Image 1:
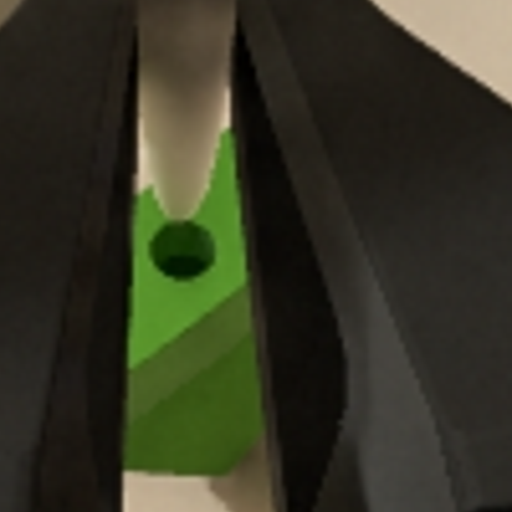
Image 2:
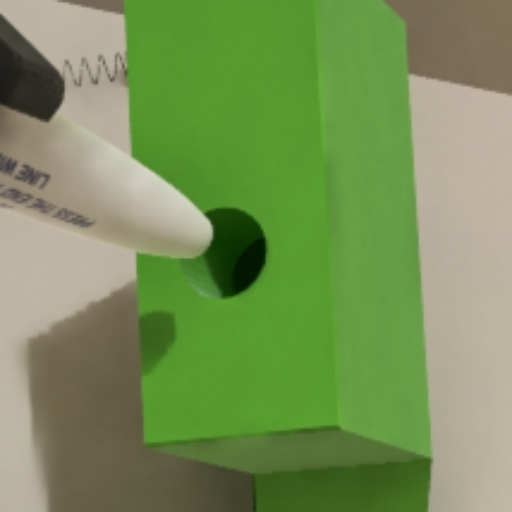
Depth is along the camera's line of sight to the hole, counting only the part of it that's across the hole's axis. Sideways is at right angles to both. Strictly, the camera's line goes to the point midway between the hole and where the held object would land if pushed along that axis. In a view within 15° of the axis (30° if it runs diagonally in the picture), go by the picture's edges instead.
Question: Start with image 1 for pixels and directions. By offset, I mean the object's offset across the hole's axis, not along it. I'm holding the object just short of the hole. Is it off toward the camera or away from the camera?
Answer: It's off away from the camera.
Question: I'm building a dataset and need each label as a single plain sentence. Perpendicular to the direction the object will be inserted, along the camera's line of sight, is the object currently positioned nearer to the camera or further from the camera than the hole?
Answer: It is positioned further from the camera.
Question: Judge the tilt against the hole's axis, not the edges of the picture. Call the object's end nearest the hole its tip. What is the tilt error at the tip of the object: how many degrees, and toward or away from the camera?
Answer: 3° away from the camera
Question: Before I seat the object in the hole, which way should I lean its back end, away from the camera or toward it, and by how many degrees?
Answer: Away from the camera, by 3 degrees.
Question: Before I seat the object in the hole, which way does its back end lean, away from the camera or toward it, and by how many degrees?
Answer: Toward the camera, by 3 degrees.
